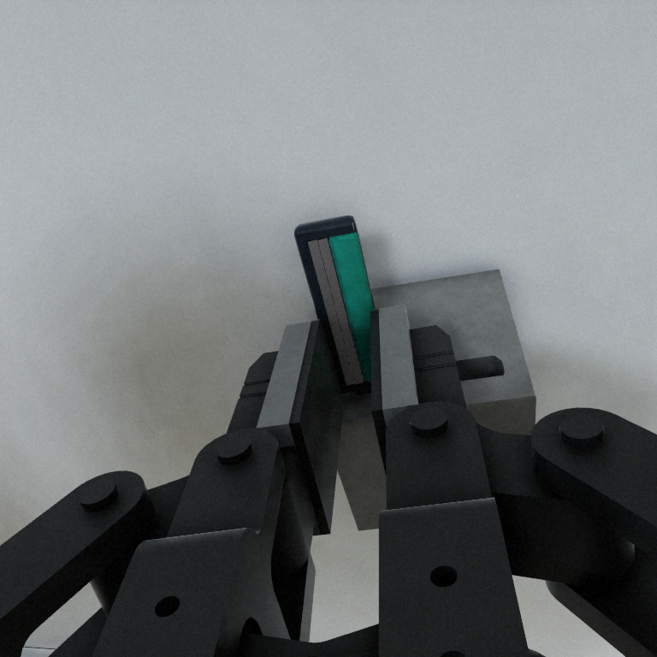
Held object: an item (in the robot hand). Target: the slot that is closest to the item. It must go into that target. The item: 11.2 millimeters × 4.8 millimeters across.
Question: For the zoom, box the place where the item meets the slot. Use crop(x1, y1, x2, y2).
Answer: crop(260, 200, 560, 500)
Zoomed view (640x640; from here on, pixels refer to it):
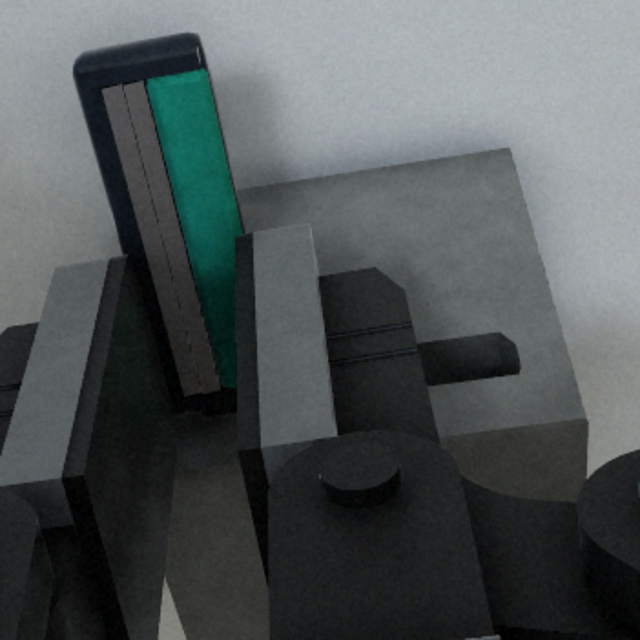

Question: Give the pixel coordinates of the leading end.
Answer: (222,393)

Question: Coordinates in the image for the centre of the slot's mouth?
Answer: (239,390)

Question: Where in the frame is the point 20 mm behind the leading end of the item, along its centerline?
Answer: (181,229)

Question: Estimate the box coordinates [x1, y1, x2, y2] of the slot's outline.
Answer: [181, 362, 299, 417]

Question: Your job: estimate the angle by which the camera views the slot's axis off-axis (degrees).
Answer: 39°

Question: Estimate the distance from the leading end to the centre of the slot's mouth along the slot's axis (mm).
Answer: 4.2 mm

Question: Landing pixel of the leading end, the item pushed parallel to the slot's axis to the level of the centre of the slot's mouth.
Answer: (228,420)

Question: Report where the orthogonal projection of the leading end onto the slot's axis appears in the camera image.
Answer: (233,363)

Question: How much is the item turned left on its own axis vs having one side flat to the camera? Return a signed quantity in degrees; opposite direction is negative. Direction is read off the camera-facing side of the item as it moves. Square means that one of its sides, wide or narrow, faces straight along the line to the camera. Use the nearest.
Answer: 10

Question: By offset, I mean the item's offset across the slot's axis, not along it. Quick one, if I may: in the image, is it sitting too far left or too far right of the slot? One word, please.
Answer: left

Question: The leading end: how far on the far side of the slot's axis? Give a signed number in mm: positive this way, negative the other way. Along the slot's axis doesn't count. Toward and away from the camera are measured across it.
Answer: -3.4

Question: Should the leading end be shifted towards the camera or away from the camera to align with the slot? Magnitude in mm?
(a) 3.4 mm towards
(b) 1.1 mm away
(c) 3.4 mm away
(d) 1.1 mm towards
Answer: c

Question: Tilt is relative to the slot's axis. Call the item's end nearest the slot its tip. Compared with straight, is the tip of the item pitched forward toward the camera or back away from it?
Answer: The tip is pitched forward toward the camera.

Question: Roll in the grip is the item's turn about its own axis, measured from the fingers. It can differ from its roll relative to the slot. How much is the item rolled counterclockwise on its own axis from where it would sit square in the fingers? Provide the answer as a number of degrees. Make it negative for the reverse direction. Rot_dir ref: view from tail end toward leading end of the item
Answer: -1

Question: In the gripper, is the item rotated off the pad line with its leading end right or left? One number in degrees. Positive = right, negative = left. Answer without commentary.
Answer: 0

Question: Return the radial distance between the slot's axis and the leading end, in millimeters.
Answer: 3.9 mm
